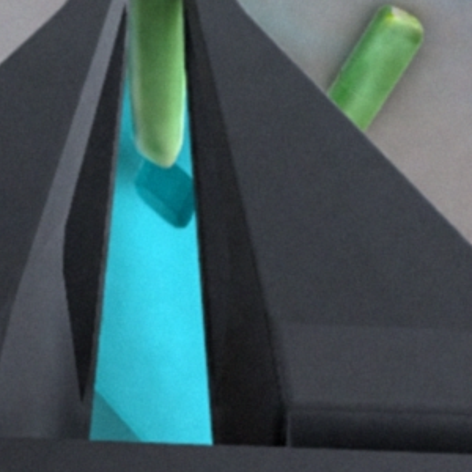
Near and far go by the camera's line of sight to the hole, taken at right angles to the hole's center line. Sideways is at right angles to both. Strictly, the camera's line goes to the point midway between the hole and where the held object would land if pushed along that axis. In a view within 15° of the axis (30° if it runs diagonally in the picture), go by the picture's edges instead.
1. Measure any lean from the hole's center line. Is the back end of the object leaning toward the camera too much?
Yes
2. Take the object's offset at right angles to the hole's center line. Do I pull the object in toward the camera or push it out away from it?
Push it out away from the camera, 4.8 mm.
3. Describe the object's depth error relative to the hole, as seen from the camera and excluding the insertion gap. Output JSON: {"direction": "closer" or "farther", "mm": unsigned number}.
{"direction": "closer", "mm": 4.8}
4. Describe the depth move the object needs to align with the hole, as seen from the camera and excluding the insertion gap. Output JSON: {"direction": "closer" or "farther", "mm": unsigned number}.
{"direction": "farther", "mm": 4.8}
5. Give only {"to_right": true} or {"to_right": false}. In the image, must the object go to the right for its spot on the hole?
{"to_right": true}
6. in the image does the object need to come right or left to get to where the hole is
right
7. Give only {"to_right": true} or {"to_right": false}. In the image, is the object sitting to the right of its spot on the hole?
{"to_right": false}
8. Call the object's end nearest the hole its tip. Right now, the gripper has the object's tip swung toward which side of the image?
Right
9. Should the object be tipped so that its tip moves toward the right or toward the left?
Its tip should move toward the left.
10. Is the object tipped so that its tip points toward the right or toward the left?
Its tip points toward the right.
